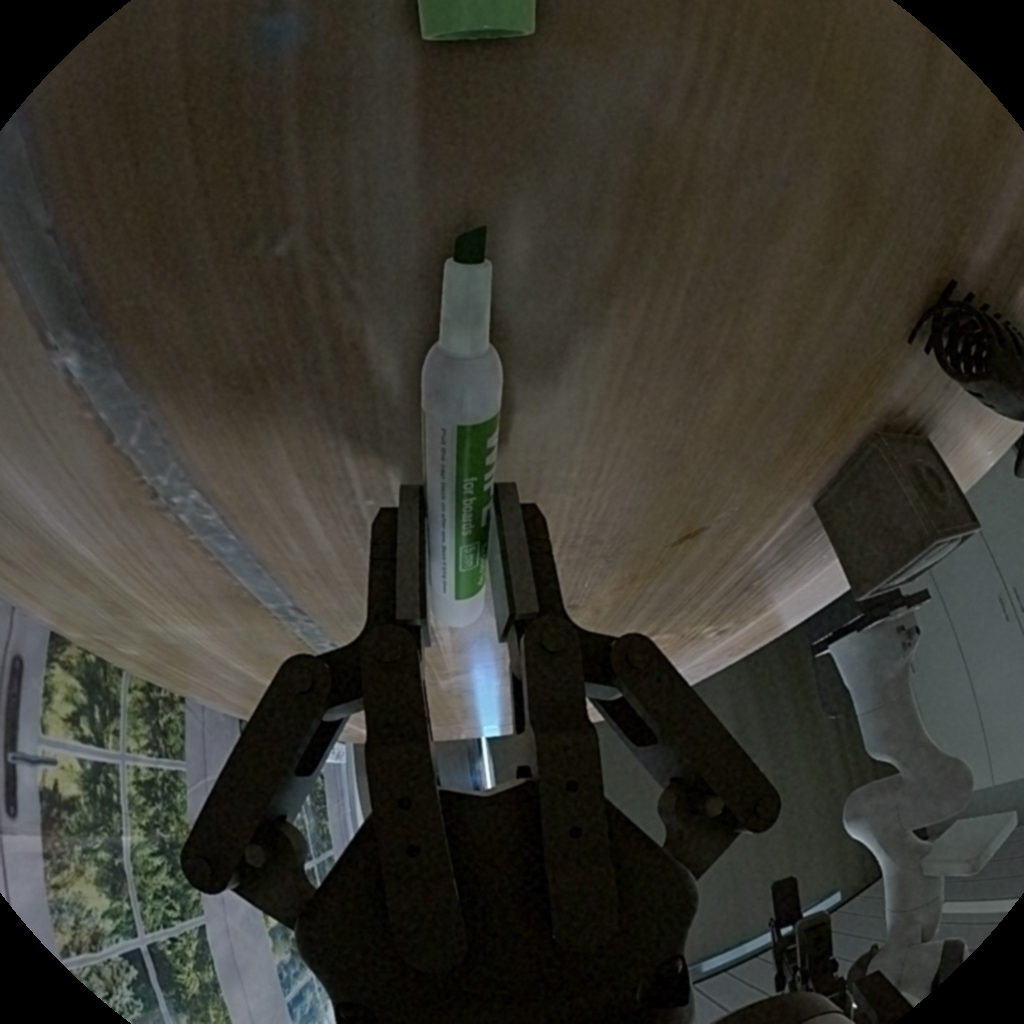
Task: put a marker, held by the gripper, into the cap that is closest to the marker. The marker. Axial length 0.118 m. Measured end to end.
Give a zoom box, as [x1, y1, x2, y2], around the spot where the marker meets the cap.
[260, 0, 830, 570]
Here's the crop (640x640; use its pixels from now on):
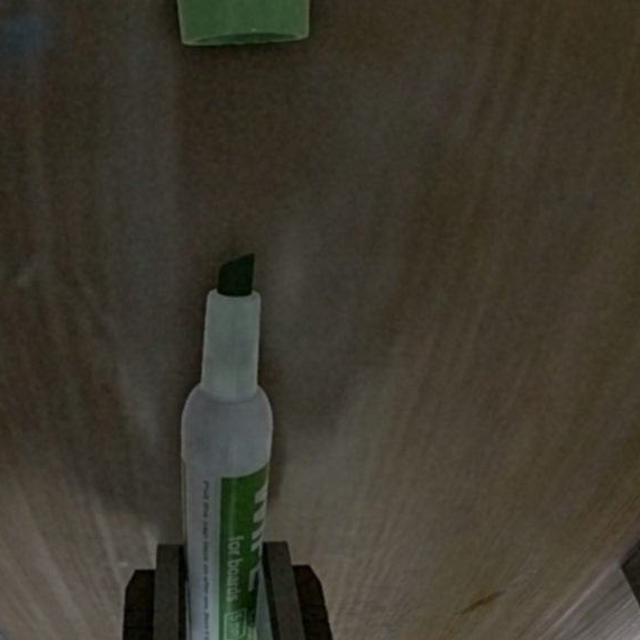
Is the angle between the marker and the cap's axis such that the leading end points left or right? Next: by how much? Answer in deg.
right, 8°
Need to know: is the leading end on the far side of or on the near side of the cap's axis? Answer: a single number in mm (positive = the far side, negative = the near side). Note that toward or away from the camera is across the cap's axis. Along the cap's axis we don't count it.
-2
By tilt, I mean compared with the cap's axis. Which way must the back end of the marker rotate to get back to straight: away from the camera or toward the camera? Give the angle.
Away from the camera, 8°
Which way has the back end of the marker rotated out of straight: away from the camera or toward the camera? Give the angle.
Toward the camera, 8°
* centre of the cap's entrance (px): [245, 38]
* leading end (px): [243, 252]
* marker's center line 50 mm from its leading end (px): [228, 507]
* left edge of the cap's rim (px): [191, 42]
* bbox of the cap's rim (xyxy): [191, 32, 299, 44]
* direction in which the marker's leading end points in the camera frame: [0.10, -0.67, -0.74]
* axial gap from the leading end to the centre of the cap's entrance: 33 mm
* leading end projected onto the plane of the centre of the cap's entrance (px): [230, 37]
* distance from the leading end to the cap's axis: 3 mm
